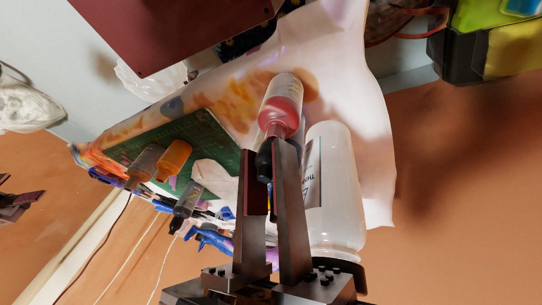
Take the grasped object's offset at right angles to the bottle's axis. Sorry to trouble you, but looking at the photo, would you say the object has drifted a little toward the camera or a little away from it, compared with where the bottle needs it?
away
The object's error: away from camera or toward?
Away from the camera.
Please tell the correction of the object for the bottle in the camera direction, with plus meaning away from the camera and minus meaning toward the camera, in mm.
-1.9 mm
